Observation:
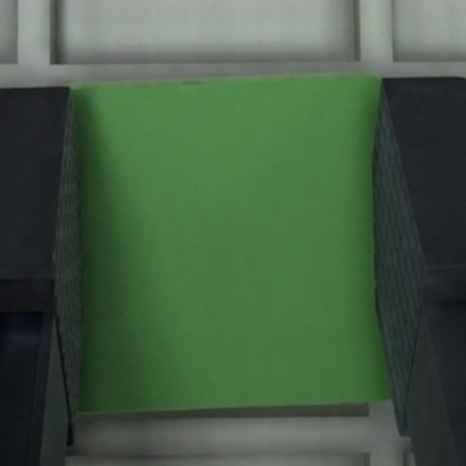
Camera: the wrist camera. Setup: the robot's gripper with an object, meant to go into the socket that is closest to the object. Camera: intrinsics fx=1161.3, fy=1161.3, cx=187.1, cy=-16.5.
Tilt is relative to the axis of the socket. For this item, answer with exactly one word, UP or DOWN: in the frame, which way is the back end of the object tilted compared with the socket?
DOWN
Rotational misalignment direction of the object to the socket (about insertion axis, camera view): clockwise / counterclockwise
counterclockwise
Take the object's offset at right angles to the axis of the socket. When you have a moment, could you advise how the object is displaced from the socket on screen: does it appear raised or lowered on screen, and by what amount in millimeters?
Raised, 2.2 mm
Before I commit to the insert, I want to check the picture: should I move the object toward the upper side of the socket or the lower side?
Move it toward the lower side in the picture.
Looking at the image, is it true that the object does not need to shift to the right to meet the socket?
Yes
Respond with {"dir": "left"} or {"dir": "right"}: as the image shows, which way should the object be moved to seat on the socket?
{"dir": "left"}
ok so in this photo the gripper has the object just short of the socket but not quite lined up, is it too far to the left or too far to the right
too far to the right
